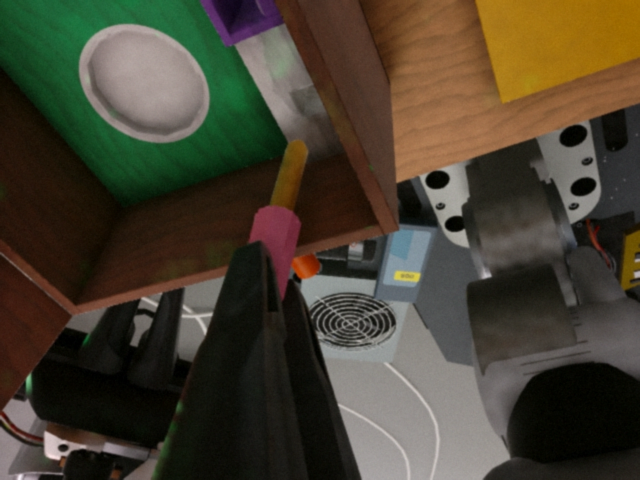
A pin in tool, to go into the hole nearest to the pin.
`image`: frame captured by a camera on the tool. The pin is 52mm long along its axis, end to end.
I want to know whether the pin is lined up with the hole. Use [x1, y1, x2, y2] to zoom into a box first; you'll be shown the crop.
[200, 30, 380, 210]
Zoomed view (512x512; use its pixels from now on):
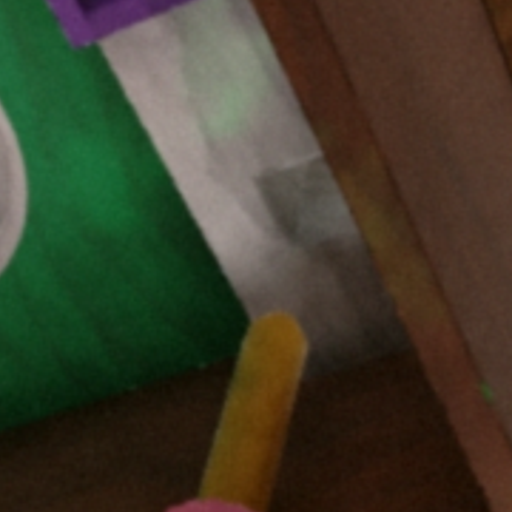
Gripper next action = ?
Tilt the pin's rear end 4° to the right and 7° toward the viewer, pivoting on its leading end. Shift the pin 1 mm to the right and 10 mm toward the viewer. Then guide it straight in.
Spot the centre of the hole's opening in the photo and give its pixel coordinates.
[312, 199]
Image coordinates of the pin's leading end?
[281, 322]
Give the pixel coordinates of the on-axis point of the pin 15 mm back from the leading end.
[252, 428]
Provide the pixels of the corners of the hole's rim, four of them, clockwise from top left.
[256, 178], [334, 149], [367, 220], [292, 247]
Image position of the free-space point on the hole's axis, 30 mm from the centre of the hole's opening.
[285, 380]
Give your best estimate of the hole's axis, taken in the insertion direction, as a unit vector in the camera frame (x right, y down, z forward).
[0.06, -0.69, 0.72]
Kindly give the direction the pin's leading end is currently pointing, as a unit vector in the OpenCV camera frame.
[0.15, -0.77, 0.62]
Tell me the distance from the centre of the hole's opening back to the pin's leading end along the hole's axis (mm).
8
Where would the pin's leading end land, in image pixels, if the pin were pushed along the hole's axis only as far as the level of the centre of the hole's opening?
[288, 279]
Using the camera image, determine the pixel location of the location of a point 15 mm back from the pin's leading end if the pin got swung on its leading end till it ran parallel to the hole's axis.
[266, 414]
